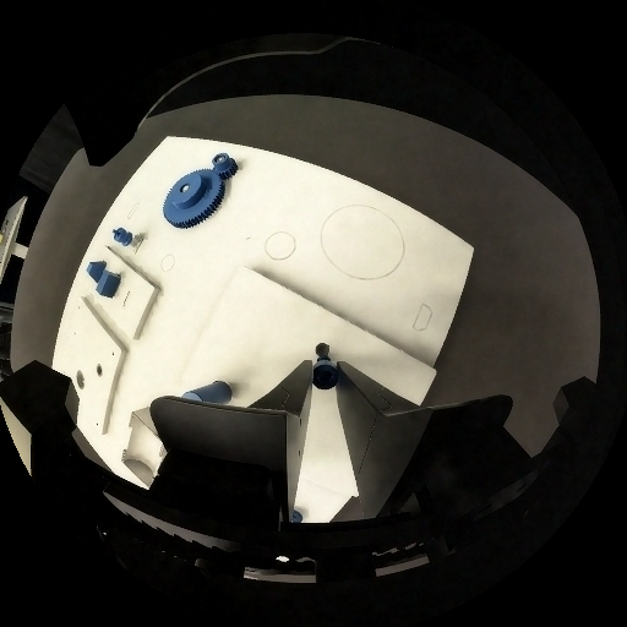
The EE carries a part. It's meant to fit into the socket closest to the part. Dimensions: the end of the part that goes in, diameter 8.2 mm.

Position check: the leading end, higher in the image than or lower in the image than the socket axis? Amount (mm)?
6.6 mm lower
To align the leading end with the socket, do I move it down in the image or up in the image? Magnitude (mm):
6.6 mm up
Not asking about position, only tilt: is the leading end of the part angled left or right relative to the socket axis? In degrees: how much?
1 degree left
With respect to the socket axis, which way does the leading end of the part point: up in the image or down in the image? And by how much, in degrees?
11 degrees up
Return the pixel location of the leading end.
x=323, y=361
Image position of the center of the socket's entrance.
x=322, y=350
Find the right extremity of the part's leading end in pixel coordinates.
x=330, y=361
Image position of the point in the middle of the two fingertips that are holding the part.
x=321, y=370
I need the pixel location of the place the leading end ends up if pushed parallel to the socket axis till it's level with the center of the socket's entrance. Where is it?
x=323, y=360
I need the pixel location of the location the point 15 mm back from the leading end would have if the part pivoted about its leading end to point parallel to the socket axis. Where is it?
x=324, y=363
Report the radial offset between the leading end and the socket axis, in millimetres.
6.6
